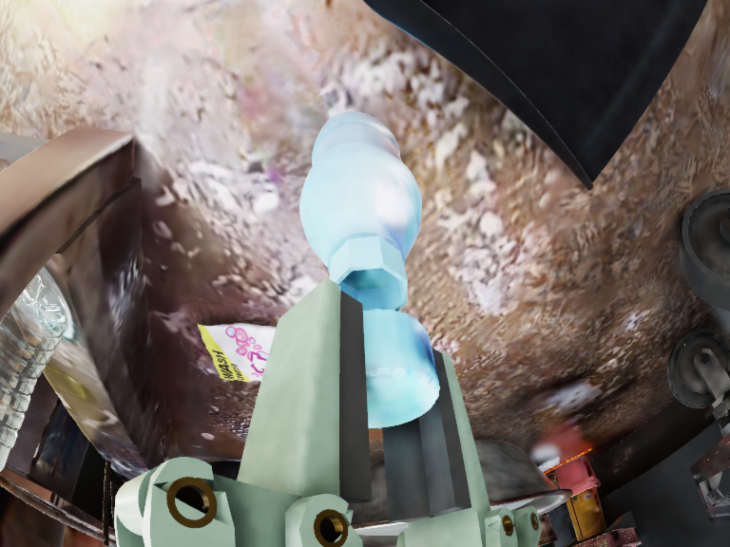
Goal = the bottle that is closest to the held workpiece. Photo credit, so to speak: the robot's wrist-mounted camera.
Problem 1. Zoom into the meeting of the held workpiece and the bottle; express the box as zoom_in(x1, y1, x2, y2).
zoom_in(270, 240, 480, 450)
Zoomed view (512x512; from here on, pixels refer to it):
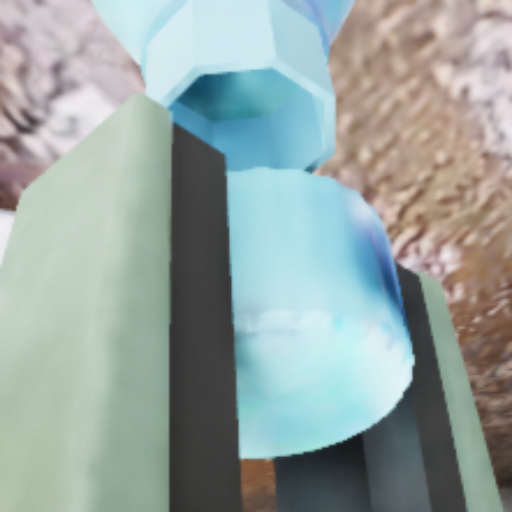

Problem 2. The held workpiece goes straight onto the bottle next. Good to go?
Not yet. Move the held workpiece 2.8 mm towards the camera. Then slide it straight on.

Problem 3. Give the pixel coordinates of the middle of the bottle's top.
(242, 136)

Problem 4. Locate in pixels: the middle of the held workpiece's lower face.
(255, 258)

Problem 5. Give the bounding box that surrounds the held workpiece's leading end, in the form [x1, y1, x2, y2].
[122, 165, 386, 330]

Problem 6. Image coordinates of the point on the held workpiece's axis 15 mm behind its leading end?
(267, 365)

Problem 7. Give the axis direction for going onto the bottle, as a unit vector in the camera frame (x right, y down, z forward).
[-0.06, -0.62, 0.78]

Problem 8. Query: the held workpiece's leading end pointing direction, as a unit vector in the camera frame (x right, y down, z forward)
[-0.06, -0.64, 0.77]

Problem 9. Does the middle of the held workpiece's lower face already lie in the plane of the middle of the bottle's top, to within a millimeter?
no

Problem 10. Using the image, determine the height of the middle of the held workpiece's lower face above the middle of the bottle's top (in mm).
18.7 mm

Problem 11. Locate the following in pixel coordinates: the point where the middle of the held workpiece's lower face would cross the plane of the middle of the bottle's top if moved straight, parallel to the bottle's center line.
(244, 151)

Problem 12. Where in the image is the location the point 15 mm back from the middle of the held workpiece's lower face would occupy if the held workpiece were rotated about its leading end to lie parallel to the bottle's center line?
(266, 363)

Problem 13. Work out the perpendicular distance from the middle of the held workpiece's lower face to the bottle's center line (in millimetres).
2.8 mm
